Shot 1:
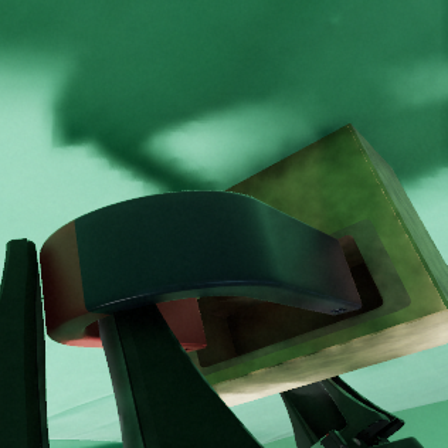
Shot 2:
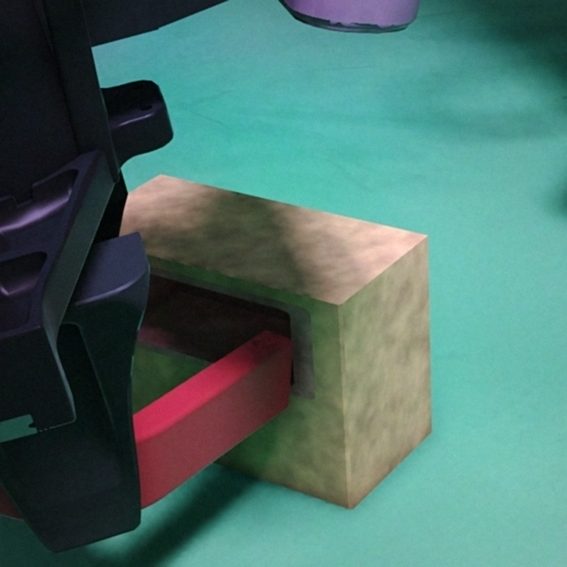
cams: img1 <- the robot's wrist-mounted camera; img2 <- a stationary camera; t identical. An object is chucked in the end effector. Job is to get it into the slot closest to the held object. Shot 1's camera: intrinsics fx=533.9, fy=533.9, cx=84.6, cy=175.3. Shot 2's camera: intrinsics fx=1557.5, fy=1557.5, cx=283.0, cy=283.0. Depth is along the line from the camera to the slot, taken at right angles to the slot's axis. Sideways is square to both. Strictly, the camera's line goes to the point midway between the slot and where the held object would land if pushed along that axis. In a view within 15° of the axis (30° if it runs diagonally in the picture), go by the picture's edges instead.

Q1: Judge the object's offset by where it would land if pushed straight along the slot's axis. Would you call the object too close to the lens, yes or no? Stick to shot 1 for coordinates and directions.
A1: No
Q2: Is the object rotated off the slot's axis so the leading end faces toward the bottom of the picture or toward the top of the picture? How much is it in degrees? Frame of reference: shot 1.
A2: up, 4 degrees
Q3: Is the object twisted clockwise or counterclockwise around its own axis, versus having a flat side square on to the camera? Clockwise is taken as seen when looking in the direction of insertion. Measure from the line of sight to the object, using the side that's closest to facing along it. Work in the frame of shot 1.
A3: counterclockwise
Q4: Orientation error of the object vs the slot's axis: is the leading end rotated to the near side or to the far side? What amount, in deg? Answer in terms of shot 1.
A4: far side, 3 degrees
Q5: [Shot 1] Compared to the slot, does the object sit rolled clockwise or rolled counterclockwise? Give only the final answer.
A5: clockwise
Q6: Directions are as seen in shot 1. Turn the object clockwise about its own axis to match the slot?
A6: no
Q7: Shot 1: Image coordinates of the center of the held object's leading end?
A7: (256, 299)
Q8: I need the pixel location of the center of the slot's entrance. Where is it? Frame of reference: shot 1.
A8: (271, 305)
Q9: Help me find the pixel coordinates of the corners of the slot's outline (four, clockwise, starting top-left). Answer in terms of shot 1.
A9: (184, 304), (351, 233), (385, 305), (200, 369)
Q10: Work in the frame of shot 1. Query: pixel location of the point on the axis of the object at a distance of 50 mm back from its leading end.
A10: (163, 279)
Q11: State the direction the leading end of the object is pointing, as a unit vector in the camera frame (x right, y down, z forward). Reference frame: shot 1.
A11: [0.68, 0.26, 0.69]
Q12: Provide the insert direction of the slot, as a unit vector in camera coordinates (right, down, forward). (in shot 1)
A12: [0.68, 0.33, 0.65]
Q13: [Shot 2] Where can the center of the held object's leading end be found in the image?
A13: (198, 338)
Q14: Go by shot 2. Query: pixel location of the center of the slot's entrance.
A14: (197, 322)
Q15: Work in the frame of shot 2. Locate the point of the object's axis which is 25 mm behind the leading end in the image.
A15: (137, 375)
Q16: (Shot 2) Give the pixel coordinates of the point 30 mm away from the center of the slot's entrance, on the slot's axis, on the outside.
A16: (124, 374)
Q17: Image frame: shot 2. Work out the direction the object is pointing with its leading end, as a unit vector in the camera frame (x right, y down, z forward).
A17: [0.56, -0.34, 0.76]
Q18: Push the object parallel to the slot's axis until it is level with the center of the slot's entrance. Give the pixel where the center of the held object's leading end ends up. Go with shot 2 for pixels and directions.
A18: (206, 332)
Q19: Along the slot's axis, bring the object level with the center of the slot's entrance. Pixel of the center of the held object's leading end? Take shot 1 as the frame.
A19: (261, 301)
